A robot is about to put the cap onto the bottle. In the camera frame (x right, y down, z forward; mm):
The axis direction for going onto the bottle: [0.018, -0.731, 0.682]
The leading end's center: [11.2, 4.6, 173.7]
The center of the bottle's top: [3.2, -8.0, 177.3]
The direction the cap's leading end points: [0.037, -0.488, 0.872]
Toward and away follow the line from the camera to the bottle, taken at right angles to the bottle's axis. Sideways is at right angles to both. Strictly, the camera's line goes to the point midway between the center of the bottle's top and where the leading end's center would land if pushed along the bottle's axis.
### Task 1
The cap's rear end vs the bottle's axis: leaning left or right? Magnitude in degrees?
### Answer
0°
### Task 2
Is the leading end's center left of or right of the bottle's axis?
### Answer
Right
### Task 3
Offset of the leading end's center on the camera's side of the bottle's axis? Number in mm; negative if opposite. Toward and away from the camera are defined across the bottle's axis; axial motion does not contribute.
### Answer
-6.3
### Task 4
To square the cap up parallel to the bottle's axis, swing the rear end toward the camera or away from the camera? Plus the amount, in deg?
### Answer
Away, 18°
